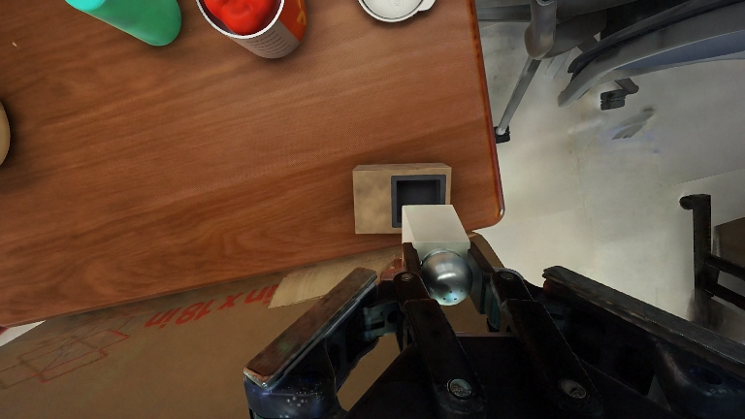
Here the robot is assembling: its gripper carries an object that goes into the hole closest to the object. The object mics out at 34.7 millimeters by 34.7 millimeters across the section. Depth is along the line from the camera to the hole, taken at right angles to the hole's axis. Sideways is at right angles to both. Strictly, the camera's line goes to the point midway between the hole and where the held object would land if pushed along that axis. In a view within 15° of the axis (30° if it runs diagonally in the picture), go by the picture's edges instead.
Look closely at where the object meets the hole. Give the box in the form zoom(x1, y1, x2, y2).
zoom(330, 120, 490, 280)
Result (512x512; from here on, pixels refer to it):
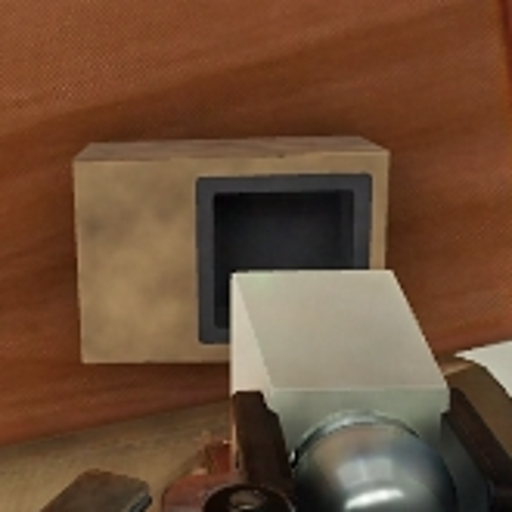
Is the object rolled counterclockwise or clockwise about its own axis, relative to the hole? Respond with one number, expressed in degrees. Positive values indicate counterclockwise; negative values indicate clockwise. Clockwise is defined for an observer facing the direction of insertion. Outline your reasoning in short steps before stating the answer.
Across its leading end, its midline runs from [231, 345] to [388, 343]
Matched to the hole, that would run from [231, 346] to [388, 343]
So it's rolled about 0°
Answer: 0
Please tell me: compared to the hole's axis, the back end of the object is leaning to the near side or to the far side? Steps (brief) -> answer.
If it were straight, the object would be seen about 19° from end-on
It's seen about 23° from end-on
Its back end leans 23 - 19 = 4° to the far side, so its leading end points to the near side
Answer: Far side
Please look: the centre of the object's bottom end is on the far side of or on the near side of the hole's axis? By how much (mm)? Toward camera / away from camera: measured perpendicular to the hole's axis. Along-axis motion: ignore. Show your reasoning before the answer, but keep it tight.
Leading end at [309, 344], hole at [283, 260]
Gap along the axis ≈ 34.7 mm
Pushed straight in, it lands at [292, 304]
Its miss has a component of 43.5 px to the far side
Scale that way ≈ 3.77 px/mm
Offset = 43.5 / 3.77 = 11.5 mm
Answer: Far side, 11.5 mm
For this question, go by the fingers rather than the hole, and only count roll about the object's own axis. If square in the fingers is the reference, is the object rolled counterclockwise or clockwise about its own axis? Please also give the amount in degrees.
0°
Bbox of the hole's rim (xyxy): [212, 189, 354, 328]
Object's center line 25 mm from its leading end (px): [327, 390]
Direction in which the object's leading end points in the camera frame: [0.04, -0.30, 0.95]
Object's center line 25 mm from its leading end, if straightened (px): [325, 382]
